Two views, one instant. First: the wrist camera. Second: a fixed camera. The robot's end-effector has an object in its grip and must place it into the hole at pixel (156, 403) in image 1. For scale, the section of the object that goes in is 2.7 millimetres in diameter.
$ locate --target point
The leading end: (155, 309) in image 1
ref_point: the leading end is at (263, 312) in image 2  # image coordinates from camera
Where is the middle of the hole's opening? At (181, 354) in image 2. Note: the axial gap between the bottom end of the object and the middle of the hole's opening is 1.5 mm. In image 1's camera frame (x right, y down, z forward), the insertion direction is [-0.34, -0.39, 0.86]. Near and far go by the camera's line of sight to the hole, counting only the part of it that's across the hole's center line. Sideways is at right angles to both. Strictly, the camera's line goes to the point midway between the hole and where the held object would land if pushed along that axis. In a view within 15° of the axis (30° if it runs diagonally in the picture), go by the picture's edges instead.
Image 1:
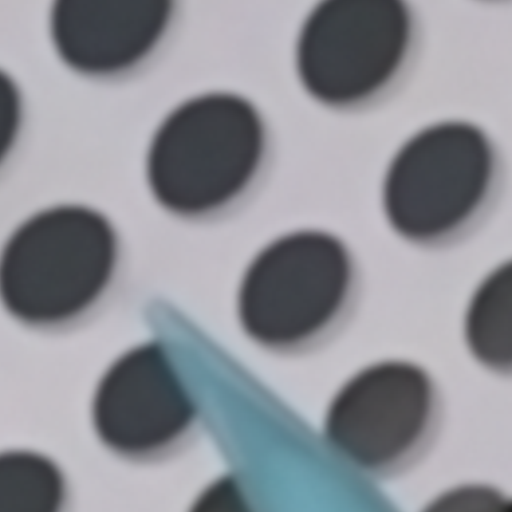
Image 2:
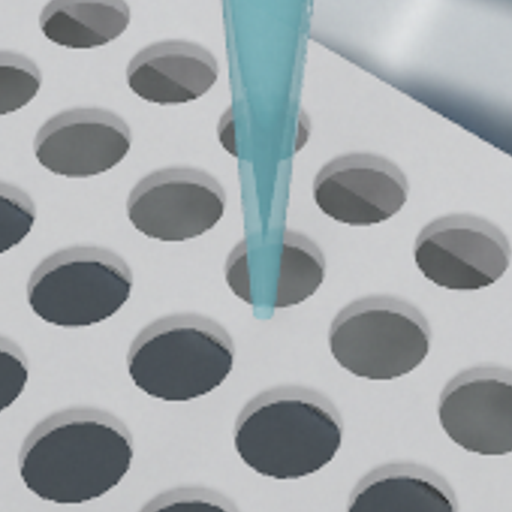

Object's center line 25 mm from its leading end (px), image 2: (268, 62)

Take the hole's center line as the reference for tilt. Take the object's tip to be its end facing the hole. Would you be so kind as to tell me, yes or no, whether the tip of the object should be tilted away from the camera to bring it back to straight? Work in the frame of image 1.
No

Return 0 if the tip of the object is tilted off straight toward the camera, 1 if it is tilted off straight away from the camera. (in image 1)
1

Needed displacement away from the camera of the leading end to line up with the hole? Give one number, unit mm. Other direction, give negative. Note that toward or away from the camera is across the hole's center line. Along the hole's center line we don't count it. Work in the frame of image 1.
5.4

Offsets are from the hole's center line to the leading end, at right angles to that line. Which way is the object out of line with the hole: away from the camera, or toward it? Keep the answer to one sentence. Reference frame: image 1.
It is out of line toward the camera.
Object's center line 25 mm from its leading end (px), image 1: (297, 480)

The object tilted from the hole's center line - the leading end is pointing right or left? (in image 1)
Right
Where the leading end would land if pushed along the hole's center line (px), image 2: (263, 324)
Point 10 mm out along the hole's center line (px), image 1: (218, 472)
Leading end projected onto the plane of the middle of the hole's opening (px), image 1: (146, 300)
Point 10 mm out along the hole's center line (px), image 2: (178, 268)

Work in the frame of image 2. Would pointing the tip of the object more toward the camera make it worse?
Yes

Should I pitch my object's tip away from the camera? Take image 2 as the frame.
Yes.
